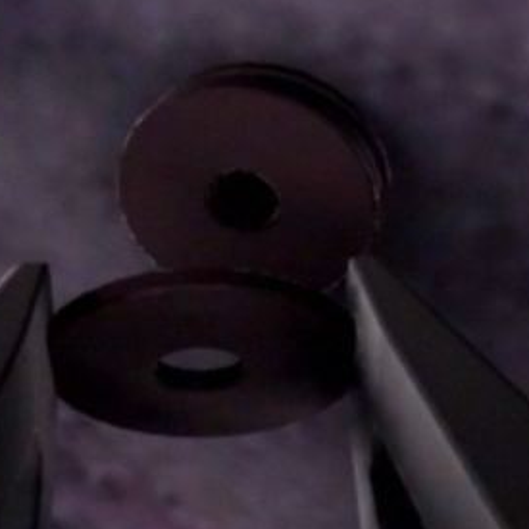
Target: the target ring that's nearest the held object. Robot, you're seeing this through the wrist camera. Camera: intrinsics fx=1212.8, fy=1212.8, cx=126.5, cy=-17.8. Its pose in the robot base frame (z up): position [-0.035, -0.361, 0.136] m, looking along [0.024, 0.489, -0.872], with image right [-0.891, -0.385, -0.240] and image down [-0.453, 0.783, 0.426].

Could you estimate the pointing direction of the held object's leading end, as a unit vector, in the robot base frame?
[0.33, -0.23, -0.91]

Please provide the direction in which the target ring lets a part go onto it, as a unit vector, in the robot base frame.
[0.00, 0.00, -1.00]

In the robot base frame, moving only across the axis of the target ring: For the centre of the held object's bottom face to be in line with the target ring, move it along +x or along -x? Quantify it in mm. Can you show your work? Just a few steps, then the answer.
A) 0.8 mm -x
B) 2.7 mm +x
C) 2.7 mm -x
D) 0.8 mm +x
Move right ≈ 0.3 mm, along [-0.97, -0.23, 0.00]
Move farther from the camera ≈ 2.4 mm, along [-0.23, 0.97, 0.00]
x: 0.3 × -0.97 + 2.4 × -0.23 = -0.8 mm
Answer: A

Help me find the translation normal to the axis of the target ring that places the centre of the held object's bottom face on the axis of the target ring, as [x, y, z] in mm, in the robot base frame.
[-0.8, 2.3, 0.0]

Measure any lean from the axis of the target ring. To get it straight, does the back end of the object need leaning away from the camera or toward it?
Toward the camera

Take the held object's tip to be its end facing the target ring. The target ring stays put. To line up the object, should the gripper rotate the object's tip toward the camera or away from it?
Rotate the tip 18° away from the camera.

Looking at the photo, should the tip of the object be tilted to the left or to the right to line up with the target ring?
To the right.

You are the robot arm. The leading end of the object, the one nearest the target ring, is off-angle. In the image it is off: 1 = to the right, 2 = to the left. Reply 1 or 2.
2

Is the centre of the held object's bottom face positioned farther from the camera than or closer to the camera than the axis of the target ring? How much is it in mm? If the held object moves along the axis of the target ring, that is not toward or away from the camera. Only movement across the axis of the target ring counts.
closer, 2.4 mm

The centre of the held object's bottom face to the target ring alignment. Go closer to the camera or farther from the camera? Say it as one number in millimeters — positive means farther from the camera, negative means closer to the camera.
2.4

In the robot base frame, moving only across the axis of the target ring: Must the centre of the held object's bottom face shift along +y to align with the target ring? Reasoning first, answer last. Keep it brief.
Move right ≈ 0.3 mm, along [-0.97, -0.23, 0.00]
Move farther from the camera ≈ 2.4 mm, along [-0.23, 0.97, 0.00]
y: 0.3 × -0.23 + 2.4 × 0.97 = 2.3 mm
Answer: yes

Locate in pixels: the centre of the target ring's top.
[242, 202]

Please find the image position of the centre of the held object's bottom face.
[199, 348]

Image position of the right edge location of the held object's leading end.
[358, 356]

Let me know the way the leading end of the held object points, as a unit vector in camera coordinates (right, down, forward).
[0.01, -0.72, 0.69]

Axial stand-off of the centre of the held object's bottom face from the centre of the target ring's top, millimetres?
26.2 mm

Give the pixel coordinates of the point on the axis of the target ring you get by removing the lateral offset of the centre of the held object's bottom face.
[197, 368]

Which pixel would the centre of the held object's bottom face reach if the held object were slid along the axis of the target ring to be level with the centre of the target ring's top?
[244, 185]
